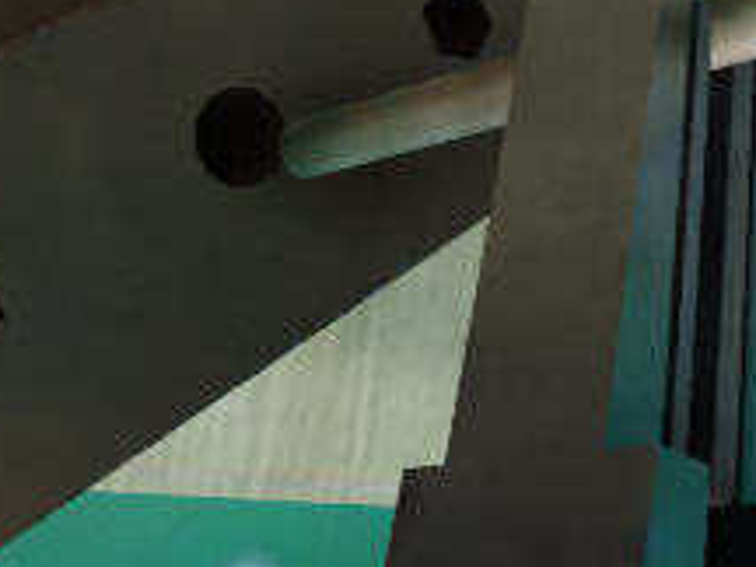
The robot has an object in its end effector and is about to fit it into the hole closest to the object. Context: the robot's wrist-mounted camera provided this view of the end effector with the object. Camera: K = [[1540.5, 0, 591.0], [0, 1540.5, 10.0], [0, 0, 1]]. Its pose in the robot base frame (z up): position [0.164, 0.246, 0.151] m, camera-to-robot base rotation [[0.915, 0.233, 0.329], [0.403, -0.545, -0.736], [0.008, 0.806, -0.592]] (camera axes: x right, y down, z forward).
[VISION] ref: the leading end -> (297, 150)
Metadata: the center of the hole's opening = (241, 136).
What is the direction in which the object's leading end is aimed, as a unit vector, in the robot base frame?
[-0.49, -0.86, -0.14]

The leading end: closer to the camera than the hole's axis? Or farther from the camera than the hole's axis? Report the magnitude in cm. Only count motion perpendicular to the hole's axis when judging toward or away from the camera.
farther, 0.40 cm

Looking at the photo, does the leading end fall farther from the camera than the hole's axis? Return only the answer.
yes

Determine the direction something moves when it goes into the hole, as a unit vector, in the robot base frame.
[-0.31, -0.91, -0.27]

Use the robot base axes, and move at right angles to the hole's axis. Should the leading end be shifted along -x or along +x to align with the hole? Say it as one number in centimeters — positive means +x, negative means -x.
-0.47

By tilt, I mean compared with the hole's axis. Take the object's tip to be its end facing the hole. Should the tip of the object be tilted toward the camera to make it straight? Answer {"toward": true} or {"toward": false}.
{"toward": false}

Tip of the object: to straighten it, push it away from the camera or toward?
Away

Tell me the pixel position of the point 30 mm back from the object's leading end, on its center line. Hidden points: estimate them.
(508, 90)

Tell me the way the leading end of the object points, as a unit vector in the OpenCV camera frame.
[-0.79, 0.25, 0.56]

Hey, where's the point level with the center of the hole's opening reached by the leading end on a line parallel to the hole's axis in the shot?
(280, 155)

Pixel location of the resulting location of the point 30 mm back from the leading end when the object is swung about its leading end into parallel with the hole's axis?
(460, 107)
